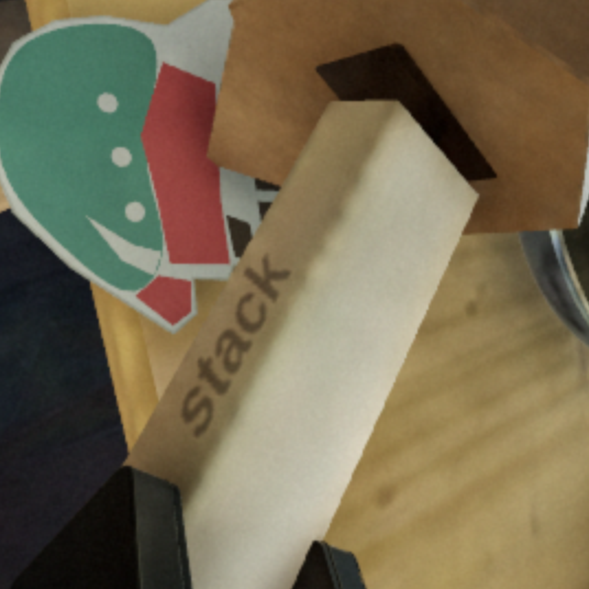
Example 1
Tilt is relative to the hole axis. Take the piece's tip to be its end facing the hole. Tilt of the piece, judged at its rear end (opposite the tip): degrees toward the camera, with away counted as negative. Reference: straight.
-10°
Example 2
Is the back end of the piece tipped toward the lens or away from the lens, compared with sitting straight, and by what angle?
Away from the lens, 10°
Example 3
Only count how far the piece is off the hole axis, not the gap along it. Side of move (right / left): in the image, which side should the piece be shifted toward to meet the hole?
Left
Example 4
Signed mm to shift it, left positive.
2 mm
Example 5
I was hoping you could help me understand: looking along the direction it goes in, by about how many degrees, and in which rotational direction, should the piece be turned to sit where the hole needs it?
6° counterclockwise
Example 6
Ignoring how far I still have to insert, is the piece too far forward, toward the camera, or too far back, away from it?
It's too far forward.
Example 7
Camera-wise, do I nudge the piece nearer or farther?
farther
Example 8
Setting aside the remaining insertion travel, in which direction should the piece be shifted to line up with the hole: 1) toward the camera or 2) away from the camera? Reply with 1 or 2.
2
